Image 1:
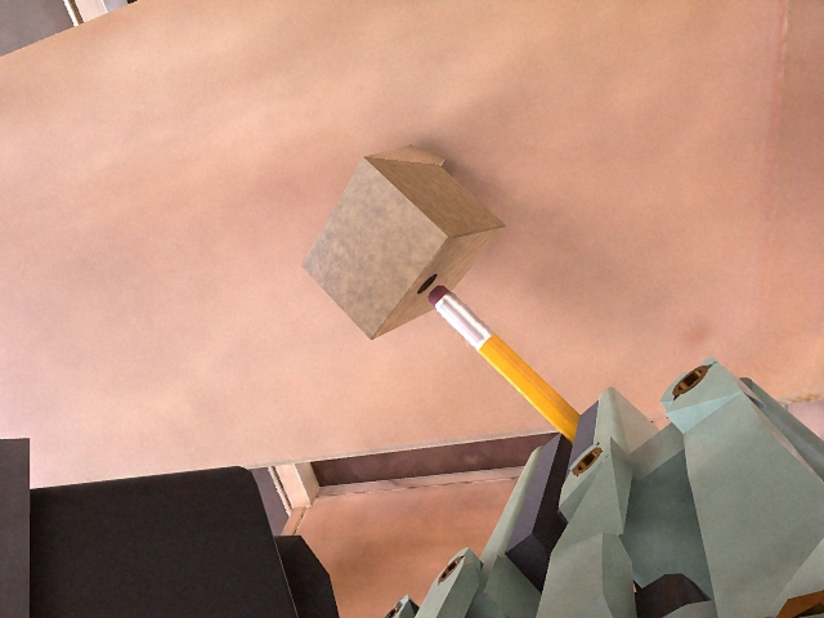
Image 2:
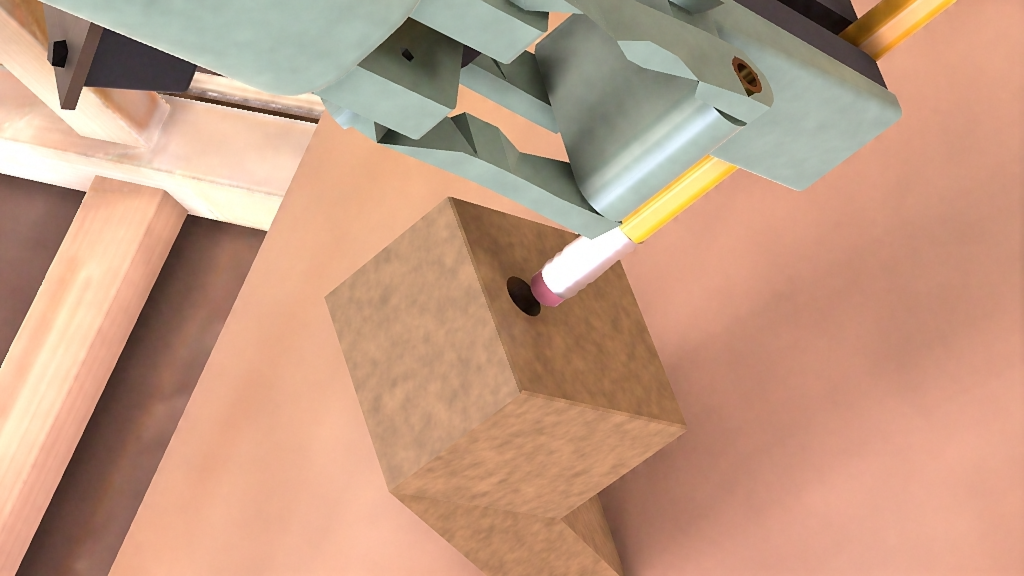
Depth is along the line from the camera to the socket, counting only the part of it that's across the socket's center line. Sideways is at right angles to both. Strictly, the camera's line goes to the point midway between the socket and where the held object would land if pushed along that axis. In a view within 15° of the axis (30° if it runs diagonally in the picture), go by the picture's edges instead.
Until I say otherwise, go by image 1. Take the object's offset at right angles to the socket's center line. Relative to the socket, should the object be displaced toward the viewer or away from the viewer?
Toward the viewer
